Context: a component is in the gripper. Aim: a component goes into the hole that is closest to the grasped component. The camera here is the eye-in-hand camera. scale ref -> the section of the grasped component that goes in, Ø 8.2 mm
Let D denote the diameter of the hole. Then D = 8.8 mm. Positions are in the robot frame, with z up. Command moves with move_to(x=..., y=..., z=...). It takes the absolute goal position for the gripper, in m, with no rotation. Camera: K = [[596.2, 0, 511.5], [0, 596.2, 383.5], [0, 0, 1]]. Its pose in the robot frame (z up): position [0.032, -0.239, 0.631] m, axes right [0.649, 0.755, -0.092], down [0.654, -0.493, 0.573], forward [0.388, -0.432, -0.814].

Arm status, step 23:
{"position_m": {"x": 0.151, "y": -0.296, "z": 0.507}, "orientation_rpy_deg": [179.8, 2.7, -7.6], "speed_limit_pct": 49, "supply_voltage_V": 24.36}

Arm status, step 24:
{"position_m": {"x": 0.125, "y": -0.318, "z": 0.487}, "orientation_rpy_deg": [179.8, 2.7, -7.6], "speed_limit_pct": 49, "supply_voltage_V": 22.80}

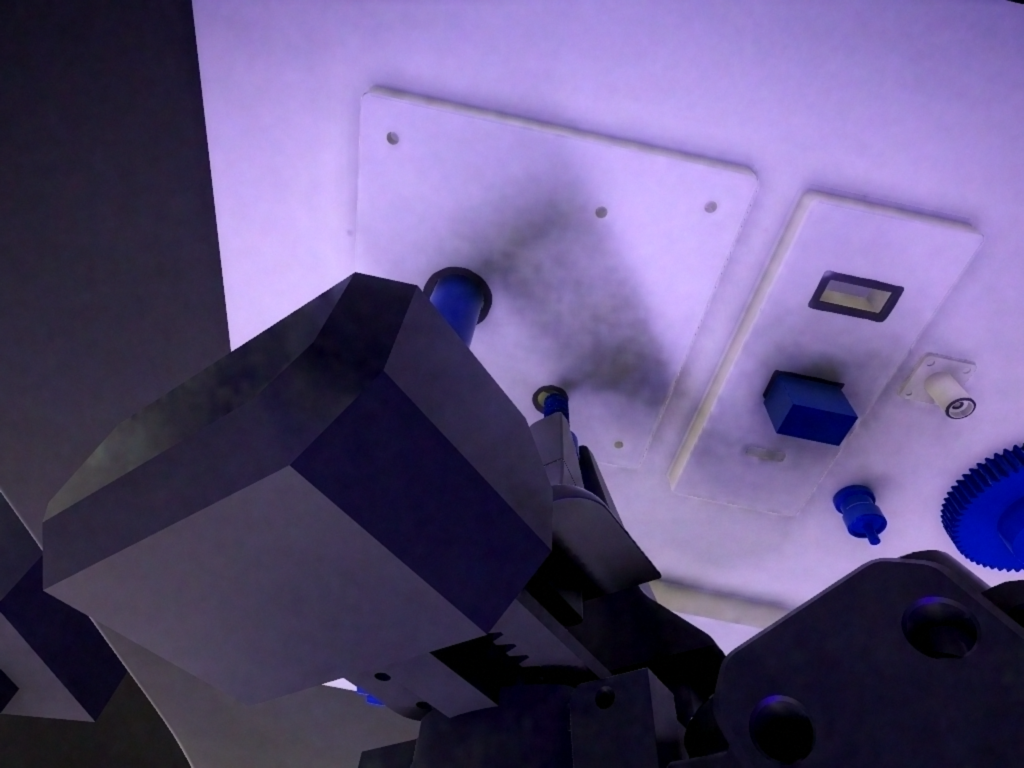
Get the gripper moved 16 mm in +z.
move_to(x=0.125, y=-0.318, z=0.503)
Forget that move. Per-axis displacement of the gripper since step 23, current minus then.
{"x": -0.026, "y": -0.022, "z": -0.020}
